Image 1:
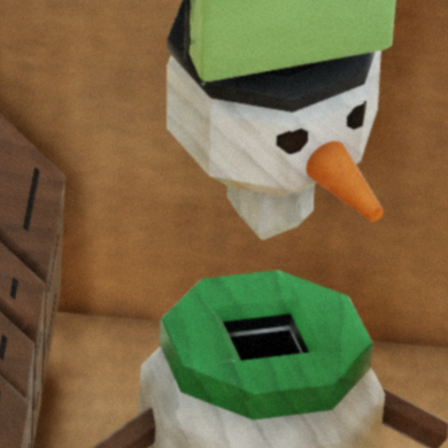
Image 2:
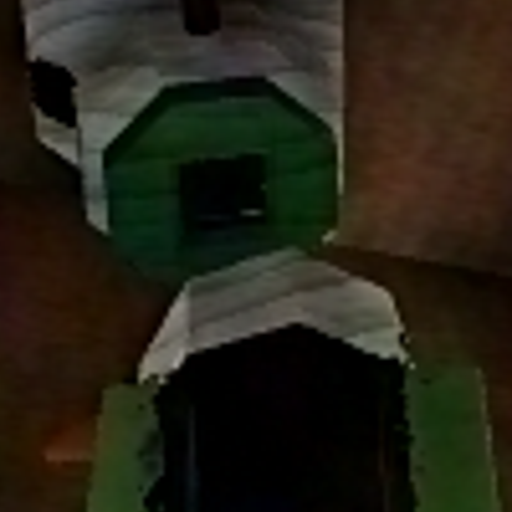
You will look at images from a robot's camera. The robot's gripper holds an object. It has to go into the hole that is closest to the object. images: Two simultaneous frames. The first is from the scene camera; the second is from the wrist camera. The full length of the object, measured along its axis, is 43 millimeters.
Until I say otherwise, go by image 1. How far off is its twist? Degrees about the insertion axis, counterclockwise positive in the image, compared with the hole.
+16
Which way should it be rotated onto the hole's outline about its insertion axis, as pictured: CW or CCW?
CW
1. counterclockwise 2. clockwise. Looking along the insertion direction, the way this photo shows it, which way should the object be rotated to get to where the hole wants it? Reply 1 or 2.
2
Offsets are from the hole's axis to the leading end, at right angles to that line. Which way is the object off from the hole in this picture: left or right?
left
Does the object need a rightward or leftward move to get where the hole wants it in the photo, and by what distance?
Rightward, 0.8 mm
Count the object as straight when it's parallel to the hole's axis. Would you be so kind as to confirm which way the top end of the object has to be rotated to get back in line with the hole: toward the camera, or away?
Away
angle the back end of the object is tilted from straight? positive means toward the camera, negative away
+9°
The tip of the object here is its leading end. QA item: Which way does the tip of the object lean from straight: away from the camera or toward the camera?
The tip leans 9° away from the camera.
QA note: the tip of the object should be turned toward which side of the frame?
Left
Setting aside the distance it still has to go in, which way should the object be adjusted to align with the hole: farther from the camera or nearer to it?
Nearer
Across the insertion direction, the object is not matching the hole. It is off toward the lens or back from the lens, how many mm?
Back from the lens, 2.8 mm.
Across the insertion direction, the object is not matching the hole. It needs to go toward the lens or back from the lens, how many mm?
Toward the lens, 2.8 mm.
